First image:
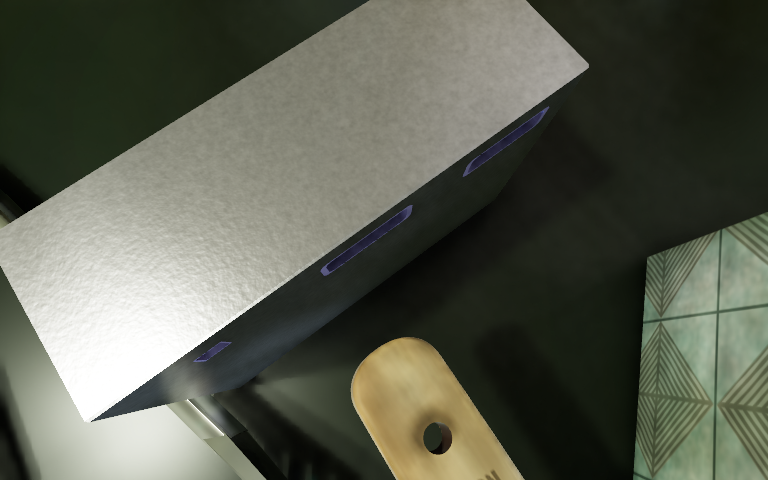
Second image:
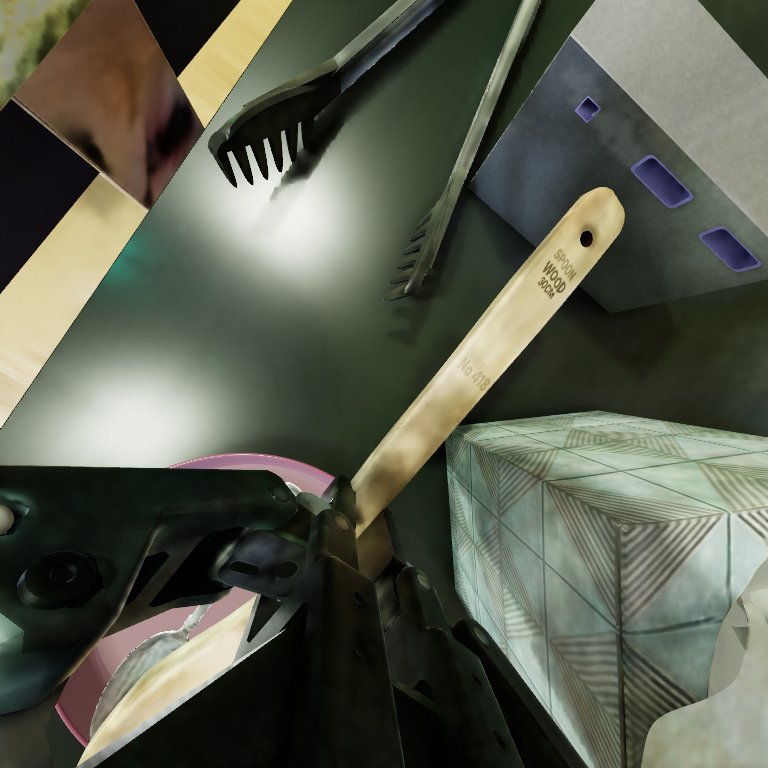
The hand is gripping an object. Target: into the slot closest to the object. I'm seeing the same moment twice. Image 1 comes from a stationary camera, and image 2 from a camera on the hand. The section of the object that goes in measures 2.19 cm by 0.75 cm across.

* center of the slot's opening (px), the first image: (367, 240)
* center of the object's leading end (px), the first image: (377, 348)
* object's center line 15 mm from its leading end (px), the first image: (415, 408)
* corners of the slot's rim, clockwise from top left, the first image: (325, 266), (407, 207), (406, 218), (329, 272)
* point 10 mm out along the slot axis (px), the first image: (393, 274)
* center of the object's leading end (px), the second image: (611, 201)
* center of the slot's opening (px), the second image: (661, 182)
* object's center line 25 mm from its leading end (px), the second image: (573, 248)
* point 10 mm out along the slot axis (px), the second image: (647, 201)
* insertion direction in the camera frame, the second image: [0.59, -0.80, 0.05]
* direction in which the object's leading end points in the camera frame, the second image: [0.64, -0.77, 0.04]
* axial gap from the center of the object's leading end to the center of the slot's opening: 21.3 mm
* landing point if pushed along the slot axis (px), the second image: (640, 160)
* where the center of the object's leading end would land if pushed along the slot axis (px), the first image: (322, 272)
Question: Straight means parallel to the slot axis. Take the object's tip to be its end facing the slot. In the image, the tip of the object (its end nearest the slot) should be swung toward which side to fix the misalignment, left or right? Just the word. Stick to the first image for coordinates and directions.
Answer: left
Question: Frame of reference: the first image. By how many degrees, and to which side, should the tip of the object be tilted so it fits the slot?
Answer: 3° to the left
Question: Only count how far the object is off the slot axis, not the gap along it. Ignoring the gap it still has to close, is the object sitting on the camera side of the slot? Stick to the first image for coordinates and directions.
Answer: Yes
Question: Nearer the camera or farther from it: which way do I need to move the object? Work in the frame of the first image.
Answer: Farther from it.
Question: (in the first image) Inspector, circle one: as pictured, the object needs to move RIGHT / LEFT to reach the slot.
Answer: Right
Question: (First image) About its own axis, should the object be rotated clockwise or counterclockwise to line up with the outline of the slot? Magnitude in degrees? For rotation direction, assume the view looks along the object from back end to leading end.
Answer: 11° counterclockwise
